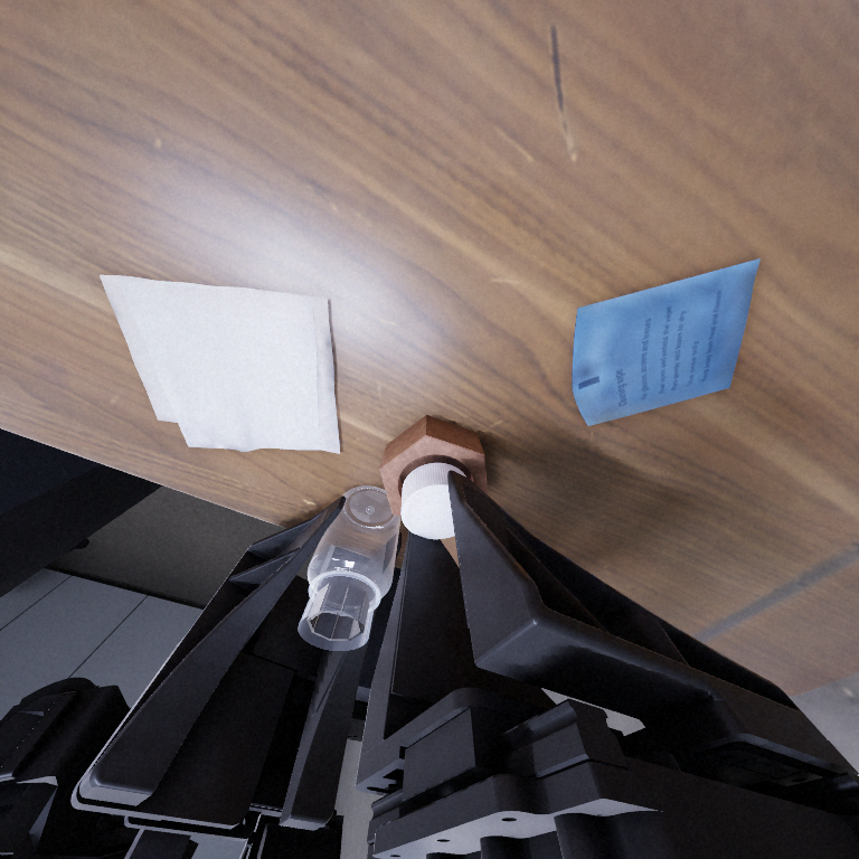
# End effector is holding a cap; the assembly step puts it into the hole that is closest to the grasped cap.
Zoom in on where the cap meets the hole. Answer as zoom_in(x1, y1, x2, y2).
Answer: zoom_in(380, 430, 510, 560)
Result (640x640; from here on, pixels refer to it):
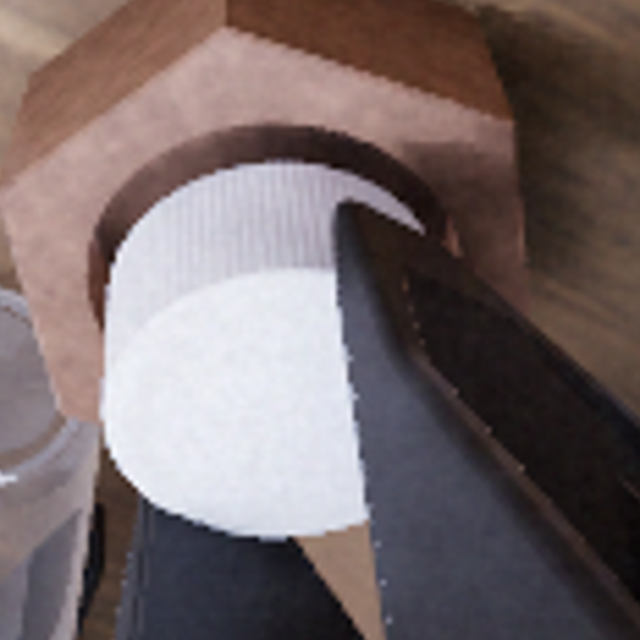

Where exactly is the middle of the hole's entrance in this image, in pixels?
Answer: (273, 281)

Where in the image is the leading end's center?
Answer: (274, 295)

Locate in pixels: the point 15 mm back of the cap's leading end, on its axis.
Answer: (285, 394)

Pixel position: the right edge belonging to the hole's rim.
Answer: (460, 276)

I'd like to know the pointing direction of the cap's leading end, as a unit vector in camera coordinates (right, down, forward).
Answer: [-0.05, -0.47, 0.88]

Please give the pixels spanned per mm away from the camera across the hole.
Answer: 6.9

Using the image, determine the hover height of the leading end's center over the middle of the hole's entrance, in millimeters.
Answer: 3 mm

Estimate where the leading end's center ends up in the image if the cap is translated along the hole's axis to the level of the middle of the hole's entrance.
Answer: (273, 280)

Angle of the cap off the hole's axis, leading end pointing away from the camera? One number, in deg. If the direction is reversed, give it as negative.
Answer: -2

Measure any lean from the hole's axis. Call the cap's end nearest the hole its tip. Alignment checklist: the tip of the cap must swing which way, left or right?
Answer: right

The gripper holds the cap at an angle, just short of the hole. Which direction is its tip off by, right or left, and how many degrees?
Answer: Left, 3 degrees
